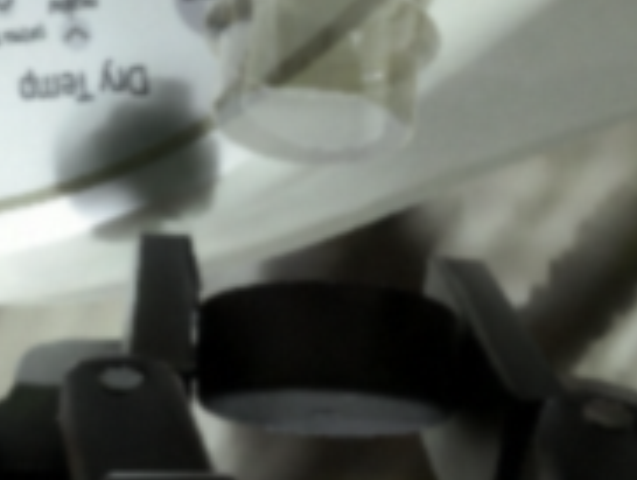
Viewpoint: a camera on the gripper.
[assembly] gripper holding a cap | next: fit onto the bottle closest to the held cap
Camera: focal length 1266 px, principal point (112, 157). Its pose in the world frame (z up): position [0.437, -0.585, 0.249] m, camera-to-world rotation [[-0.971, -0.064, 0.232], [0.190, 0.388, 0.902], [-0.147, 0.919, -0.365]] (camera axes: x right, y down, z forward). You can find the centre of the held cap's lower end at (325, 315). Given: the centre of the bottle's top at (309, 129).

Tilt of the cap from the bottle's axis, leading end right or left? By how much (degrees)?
Left, 4°
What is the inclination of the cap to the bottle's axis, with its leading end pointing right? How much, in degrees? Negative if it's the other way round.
-4
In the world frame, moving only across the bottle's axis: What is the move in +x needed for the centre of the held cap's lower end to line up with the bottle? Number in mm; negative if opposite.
+3.5
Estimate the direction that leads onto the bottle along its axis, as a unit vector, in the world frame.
[0.00, 0.00, -1.00]
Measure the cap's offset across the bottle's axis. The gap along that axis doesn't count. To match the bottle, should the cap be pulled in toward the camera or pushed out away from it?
Pulled in
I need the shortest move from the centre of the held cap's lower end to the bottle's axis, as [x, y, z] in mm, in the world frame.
[3.5, -4.9, 0.0]
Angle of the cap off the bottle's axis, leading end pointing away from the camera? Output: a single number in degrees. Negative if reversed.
-1
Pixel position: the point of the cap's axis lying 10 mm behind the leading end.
(323, 400)
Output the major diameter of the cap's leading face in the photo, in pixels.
259 px
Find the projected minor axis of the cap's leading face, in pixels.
66 px
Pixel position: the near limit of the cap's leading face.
(330, 279)
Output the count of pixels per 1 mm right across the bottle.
8.3
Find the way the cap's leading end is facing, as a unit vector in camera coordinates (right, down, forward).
[0.08, -0.93, 0.36]
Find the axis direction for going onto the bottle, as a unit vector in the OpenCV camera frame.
[0.15, -0.92, 0.36]
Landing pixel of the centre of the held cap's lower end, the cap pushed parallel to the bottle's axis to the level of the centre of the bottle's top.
(340, 147)
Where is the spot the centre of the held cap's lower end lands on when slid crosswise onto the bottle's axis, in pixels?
(292, 300)
